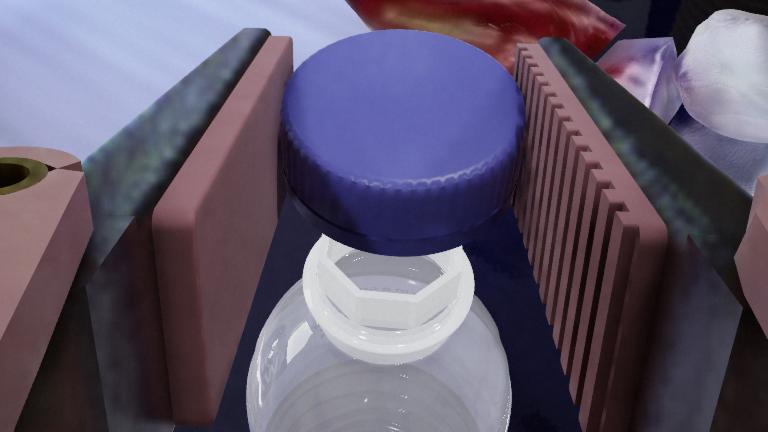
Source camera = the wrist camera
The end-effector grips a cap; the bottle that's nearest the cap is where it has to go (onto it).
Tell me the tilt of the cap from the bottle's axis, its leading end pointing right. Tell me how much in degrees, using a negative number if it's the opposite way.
1
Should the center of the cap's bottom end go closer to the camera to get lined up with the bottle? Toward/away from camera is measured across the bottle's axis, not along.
No
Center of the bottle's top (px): (391, 241)
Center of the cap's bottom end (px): (400, 165)
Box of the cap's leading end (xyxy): [283, 90, 516, 257]
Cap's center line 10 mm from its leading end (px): (403, 109)
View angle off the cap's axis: 45°
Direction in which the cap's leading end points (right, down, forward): [-0.02, 0.66, 0.75]
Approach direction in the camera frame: [-0.05, 0.66, 0.75]
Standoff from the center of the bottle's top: 28.8 mm
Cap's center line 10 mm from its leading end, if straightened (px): (405, 109)
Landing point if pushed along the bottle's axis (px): (389, 290)
